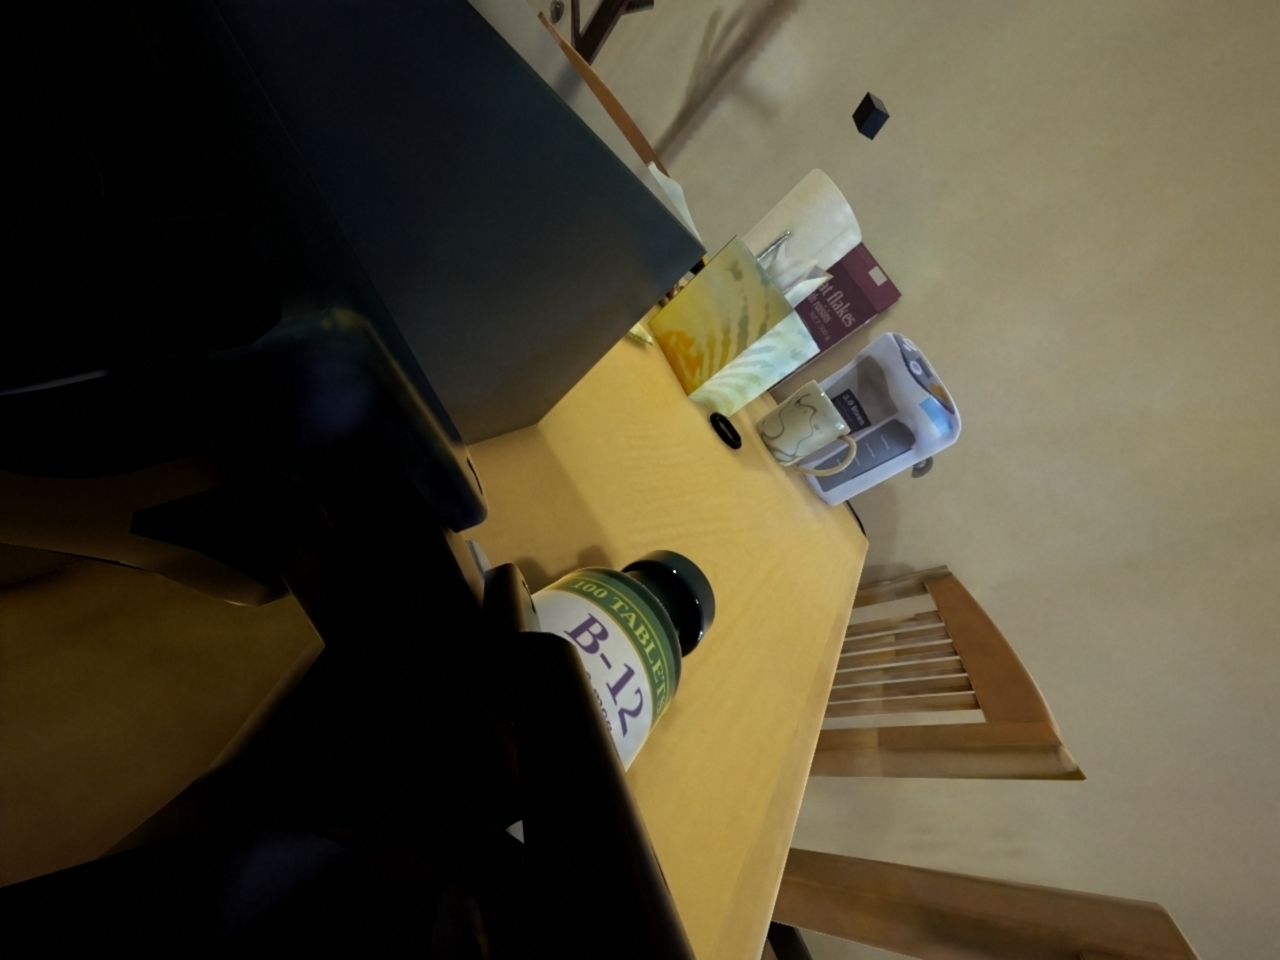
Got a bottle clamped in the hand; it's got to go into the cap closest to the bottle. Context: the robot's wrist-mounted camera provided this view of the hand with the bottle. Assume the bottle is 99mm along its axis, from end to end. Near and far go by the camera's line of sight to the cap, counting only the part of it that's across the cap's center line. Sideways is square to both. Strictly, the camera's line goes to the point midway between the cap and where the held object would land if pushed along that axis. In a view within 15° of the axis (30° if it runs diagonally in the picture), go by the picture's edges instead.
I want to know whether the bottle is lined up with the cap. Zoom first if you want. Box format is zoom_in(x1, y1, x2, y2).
zoom_in(560, 510, 760, 710)
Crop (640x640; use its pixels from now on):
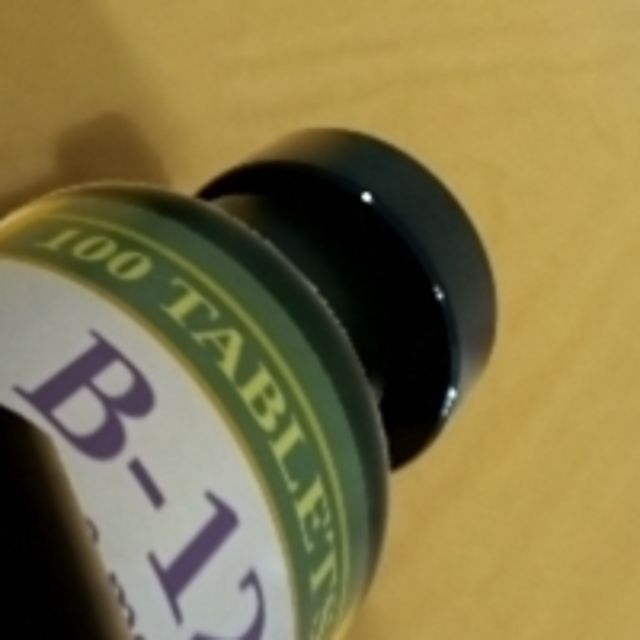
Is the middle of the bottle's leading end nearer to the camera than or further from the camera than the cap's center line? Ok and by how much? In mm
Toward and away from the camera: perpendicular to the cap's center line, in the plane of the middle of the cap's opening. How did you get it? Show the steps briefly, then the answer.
Leading end at (269, 320), cap at (296, 326)
Gap along the axis ≈ 1.1 mm
Pushed straight in, it lands at (273, 316)
Its miss has a component of 11.5 px further from the camera
Scale that way ≈ 6.78 px/mm
Offset = 11.5 / 6.78 = 1.7 mm
=> further, 1.7 mm
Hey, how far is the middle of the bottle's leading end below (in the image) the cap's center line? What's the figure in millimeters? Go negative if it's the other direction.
-2.5
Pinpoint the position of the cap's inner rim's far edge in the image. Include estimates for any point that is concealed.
(221, 394)
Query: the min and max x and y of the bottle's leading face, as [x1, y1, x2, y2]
[160, 194, 390, 446]
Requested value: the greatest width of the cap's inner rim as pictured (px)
277 px
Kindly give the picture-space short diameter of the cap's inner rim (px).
211 px
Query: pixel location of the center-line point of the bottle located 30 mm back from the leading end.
(122, 456)
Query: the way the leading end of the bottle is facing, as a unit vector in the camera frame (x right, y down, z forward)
[0.48, -0.13, 0.87]
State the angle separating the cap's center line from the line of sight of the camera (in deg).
38°
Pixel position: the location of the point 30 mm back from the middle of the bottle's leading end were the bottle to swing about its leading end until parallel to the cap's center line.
(118, 455)
